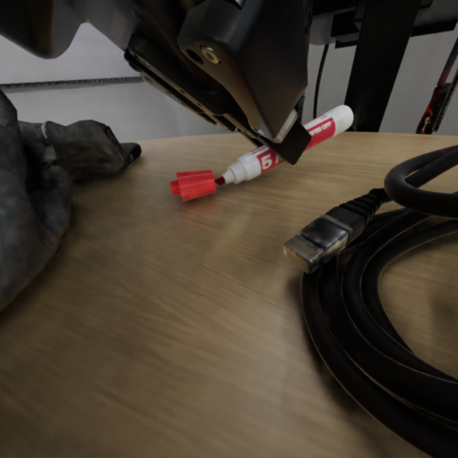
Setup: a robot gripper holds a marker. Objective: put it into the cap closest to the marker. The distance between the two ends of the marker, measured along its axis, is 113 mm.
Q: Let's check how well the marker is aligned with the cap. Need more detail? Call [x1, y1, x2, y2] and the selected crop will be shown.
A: [180, 130, 280, 230]
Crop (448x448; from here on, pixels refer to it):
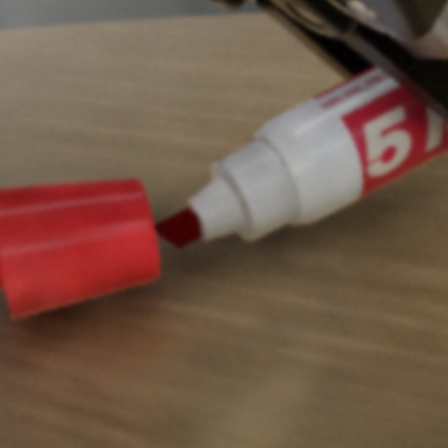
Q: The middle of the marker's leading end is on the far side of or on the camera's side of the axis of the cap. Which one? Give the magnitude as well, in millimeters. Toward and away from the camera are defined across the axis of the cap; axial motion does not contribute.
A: Unclear from this view: somewhere between 6.0 mm to the camera's side and 5.0 mm to the far side. I'd look again from closer, or from another side.
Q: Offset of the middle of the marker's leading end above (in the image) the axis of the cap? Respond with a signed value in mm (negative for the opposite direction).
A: -1.4
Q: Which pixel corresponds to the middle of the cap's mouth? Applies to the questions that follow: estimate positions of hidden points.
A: (146, 229)
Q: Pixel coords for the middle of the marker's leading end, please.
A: (157, 237)
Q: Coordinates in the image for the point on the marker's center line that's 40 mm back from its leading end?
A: (378, 122)
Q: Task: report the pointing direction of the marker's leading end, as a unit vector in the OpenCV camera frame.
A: [-0.85, 0.49, -0.17]
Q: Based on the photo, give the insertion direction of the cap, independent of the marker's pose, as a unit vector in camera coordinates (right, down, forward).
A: [-0.95, 0.23, -0.19]
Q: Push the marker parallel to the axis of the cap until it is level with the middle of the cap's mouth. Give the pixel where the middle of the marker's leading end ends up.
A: (152, 238)
